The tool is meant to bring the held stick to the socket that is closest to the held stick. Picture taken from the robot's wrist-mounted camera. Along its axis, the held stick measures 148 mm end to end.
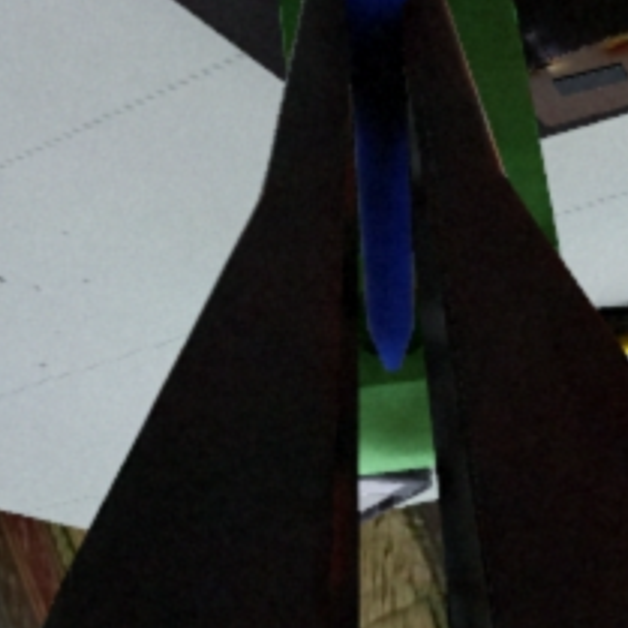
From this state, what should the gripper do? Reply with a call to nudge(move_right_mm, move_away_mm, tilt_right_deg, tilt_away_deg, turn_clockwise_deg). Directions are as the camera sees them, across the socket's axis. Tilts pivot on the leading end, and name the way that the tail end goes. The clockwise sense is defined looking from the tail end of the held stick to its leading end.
nudge(-0.3, 8.4, 1, -8, 0)
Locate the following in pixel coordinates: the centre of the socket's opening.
[390, 318]
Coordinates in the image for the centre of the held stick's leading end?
[392, 367]
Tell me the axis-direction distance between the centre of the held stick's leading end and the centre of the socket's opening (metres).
0.004 m
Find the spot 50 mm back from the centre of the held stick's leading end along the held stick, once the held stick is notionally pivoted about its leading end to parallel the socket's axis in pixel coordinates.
[393, 208]
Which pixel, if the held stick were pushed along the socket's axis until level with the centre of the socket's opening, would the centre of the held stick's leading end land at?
[392, 376]
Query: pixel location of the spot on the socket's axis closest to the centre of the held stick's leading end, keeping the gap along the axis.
[390, 309]
